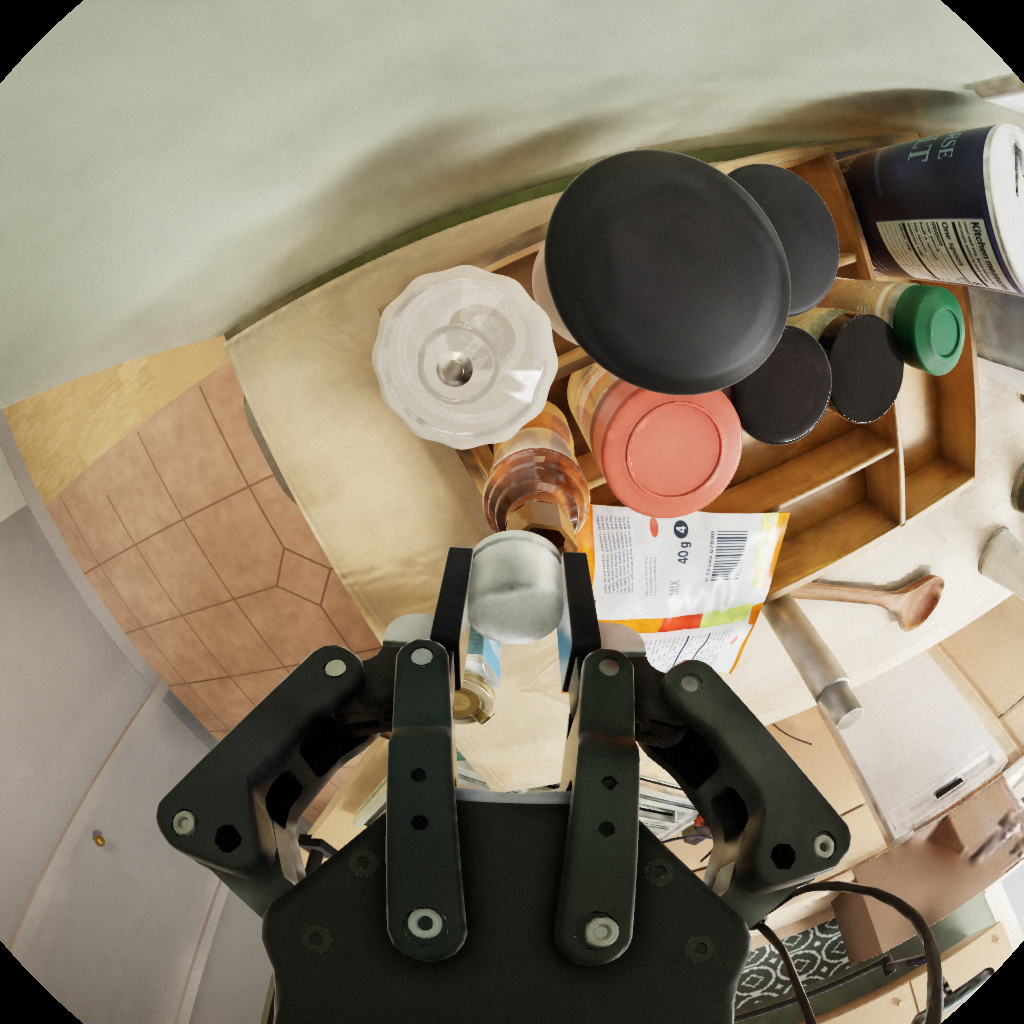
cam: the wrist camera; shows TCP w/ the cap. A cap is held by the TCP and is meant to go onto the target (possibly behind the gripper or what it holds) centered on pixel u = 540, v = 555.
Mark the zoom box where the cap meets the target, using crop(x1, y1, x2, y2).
crop(380, 460, 590, 670)
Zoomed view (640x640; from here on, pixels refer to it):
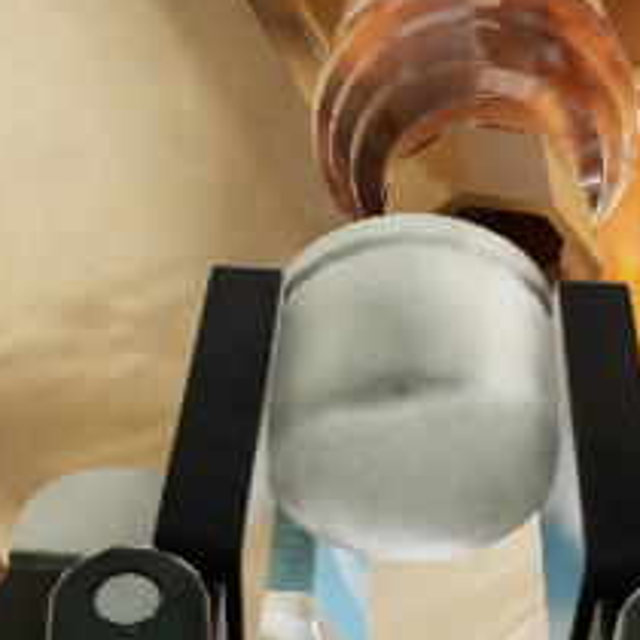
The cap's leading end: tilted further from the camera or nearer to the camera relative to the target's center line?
Nearer
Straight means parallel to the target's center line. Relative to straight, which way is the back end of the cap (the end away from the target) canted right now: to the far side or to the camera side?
Far side
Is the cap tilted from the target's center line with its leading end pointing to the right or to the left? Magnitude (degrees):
0°
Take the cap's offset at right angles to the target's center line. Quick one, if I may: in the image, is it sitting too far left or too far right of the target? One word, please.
left
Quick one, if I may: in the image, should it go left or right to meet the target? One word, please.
right
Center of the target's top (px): (488, 292)
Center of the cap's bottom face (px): (412, 329)
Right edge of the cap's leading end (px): (558, 325)
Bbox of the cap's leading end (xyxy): [267, 212, 558, 431]
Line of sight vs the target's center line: 32°
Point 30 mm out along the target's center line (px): (501, 474)
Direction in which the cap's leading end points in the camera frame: [0.01, -0.56, 0.83]
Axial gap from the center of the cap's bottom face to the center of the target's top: 6.0 mm
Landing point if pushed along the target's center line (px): (413, 298)
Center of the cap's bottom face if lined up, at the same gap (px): (491, 323)
